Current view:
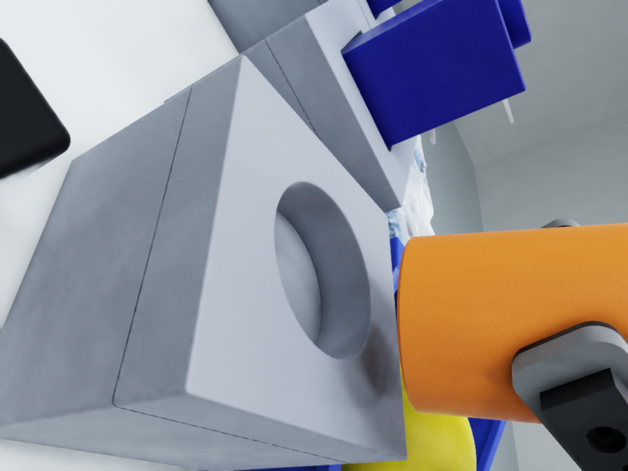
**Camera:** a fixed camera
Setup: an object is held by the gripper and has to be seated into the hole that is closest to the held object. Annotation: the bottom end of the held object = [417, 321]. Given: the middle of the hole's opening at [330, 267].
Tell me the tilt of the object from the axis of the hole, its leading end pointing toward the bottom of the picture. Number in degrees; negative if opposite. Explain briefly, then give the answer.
Leading end at [417, 321]
30 mm back along its center line: [533, 322]
If it were straight, that would be at [528, 298]
The difference has a component of 26.3 px toward the bottom of the picture
At about 4.04 px/mm, that's 26.3 / 4.04 = 6.5 mm
Its tail end leans asin(6.5 / 30) = 13° that way, so its leading end points toward the top of the picture
Answer: -13
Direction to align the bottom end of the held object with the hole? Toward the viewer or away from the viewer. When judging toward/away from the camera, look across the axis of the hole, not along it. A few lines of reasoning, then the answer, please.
Leading end at [417, 321], hole at [330, 267]
Gap along the axis ≈ 17.6 mm
Pushed straight in, it lands at [362, 333]
Its miss has a component of 14.9 px away from the viewer
Scale that way ≈ 1.5 px/mm
Offset = 14.9 / 1.5 = 9.9 mm
Answer: Toward
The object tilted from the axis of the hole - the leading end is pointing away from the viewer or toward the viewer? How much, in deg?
Toward, 6 deg
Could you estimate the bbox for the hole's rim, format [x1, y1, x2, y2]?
[274, 181, 371, 358]
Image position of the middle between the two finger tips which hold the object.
[553, 295]
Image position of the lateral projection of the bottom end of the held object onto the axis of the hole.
[385, 250]
